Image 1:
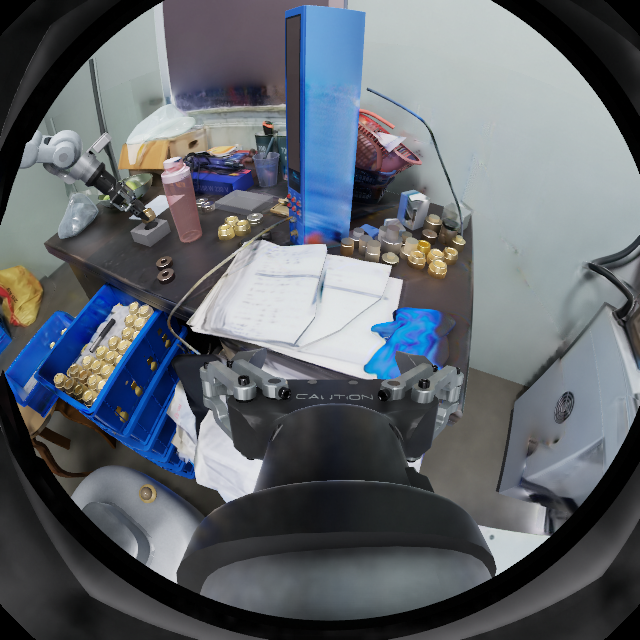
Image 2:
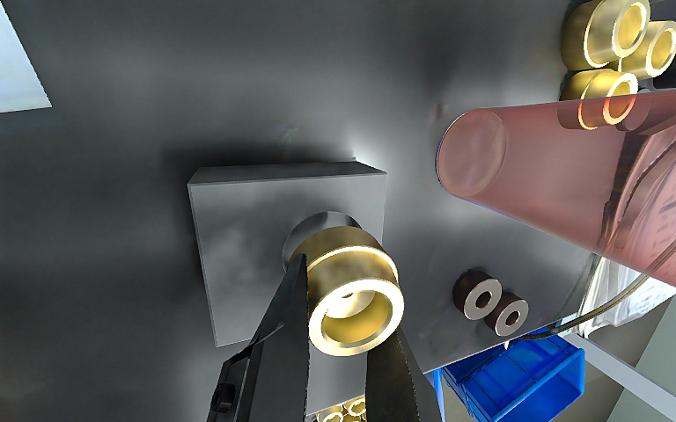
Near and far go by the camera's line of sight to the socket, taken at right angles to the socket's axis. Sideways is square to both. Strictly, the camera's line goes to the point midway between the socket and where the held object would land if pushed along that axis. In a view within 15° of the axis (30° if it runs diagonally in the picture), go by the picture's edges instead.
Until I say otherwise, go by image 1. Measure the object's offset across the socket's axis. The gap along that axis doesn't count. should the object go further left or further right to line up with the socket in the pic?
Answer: further left
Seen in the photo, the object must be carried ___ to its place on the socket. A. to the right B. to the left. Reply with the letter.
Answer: B
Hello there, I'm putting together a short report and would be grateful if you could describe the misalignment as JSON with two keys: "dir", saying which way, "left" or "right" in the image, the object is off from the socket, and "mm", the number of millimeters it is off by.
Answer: {"dir": "right", "mm": 1.4}
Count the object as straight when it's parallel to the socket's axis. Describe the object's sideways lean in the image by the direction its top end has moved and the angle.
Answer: Left, 7°
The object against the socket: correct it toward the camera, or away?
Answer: toward the camera
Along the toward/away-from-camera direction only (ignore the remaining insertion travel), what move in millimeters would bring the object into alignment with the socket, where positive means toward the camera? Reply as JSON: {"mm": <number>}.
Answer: {"mm": 2.7}
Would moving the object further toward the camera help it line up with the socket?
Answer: Yes
